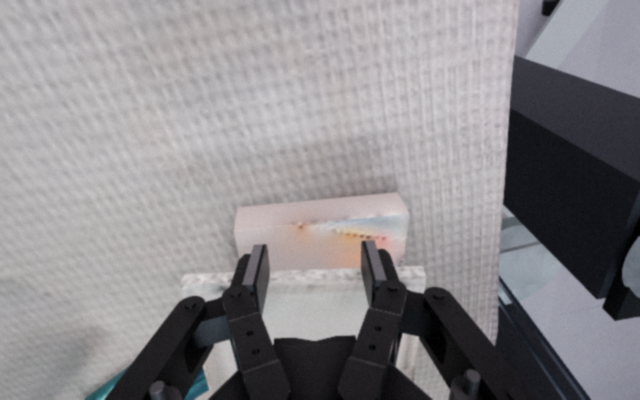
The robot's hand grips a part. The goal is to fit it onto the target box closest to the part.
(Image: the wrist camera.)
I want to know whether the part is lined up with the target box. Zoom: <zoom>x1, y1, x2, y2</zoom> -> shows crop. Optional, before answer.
<zoom>130, 50, 480, 400</zoom>
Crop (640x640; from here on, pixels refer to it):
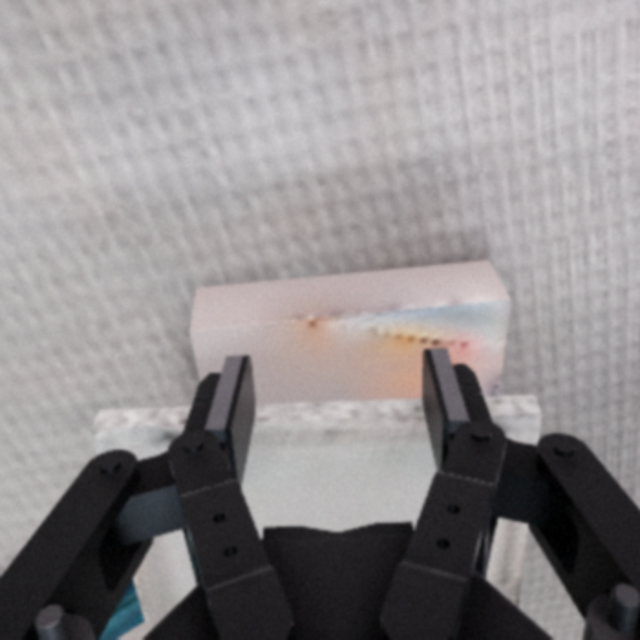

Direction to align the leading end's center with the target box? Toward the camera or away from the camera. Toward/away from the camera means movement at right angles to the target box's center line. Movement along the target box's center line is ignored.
Toward

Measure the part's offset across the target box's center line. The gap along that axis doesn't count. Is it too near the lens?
No

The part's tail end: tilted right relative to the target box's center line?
No

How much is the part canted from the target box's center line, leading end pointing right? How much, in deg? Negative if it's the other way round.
5

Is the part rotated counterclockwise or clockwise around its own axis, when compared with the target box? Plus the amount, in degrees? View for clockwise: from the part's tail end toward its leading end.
1° clockwise

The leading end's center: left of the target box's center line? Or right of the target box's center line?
Left

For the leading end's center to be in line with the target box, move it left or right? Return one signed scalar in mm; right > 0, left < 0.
16

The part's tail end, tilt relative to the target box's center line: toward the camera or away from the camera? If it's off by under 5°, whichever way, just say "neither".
neither
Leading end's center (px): (327, 508)
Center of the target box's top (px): (356, 407)
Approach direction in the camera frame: [-0.10, -0.53, 0.84]
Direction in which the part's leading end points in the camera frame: [-0.02, -0.51, 0.86]
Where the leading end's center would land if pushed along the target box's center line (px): (318, 419)
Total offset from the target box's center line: 16 mm
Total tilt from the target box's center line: 5°
